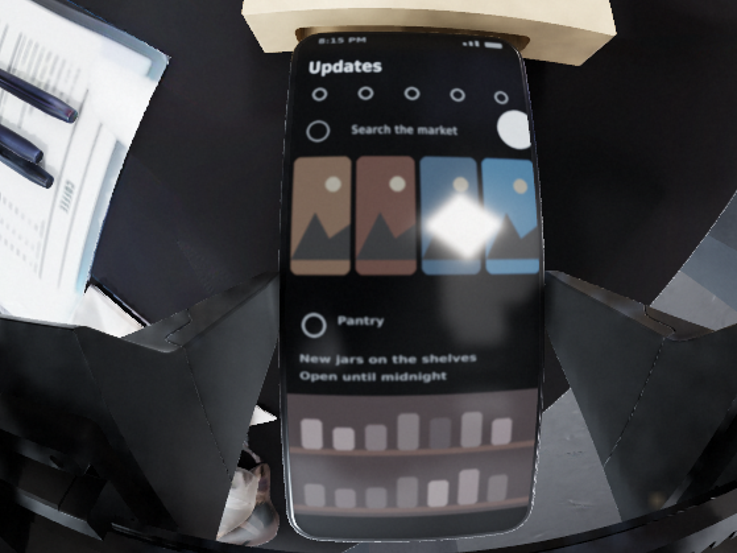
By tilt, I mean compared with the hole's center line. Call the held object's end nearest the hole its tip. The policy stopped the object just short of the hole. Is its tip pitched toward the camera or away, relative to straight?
Its tip is pitched away from the camera.
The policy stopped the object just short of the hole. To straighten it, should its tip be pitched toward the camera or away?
Its tip should be pitched toward the camera.
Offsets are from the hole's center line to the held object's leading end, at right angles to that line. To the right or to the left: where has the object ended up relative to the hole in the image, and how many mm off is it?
To the left, 1.9 mm
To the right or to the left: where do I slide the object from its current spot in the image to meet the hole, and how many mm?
To the right, 1.9 mm
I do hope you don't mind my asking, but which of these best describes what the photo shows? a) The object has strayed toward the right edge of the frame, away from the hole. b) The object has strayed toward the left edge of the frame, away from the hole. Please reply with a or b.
b
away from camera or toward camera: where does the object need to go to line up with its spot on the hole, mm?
away from camera, 2.2 mm
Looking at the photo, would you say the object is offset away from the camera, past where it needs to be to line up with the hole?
No
